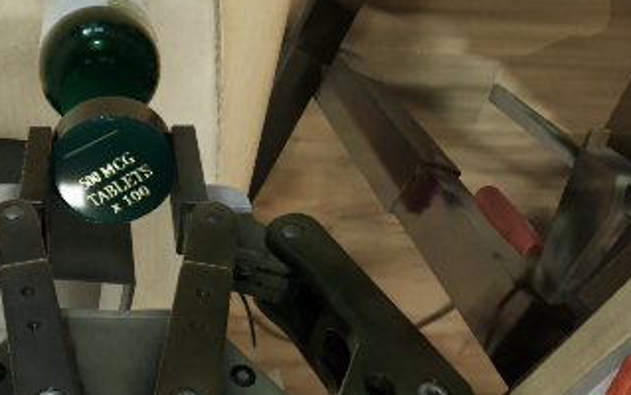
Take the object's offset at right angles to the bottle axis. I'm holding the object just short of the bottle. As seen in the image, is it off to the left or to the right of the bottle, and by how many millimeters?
To the right, 3.0 mm

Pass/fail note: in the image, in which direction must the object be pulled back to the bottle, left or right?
Left
